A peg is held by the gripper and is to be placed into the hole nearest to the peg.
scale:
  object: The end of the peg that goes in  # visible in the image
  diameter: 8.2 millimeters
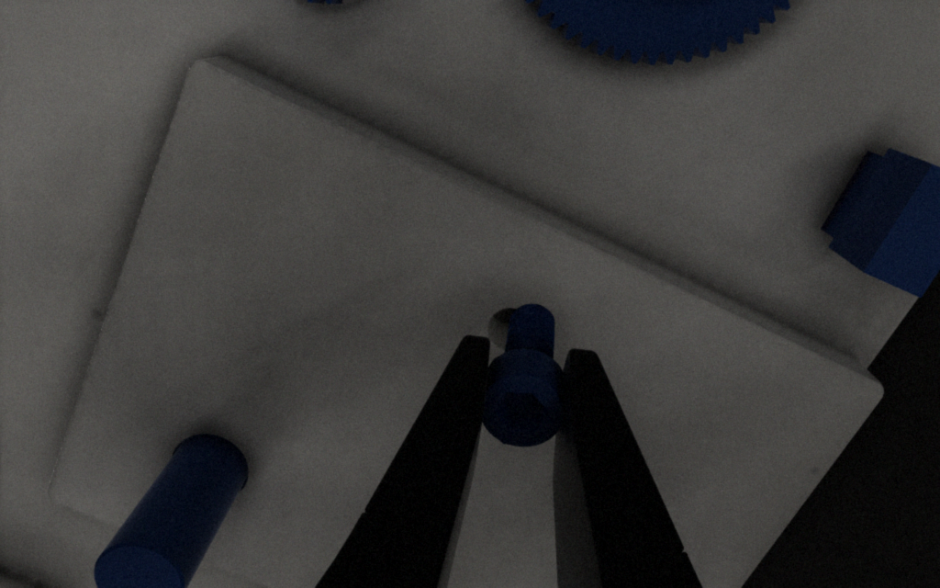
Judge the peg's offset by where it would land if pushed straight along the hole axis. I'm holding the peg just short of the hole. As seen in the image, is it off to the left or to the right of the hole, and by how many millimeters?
To the right, 4.2 mm
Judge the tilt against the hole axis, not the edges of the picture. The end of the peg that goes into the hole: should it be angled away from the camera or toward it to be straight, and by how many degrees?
Away from the camera, 5°
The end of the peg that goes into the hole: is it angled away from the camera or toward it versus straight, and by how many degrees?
Toward the camera, 5°
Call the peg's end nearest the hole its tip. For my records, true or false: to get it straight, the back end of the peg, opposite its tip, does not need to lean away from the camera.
True
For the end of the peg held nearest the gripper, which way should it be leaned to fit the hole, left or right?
right
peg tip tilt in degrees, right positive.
5
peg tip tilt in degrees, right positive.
5
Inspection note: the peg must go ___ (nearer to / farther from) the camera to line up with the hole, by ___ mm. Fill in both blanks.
Farther from, 7.8 mm
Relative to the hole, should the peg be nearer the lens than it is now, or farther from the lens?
Farther
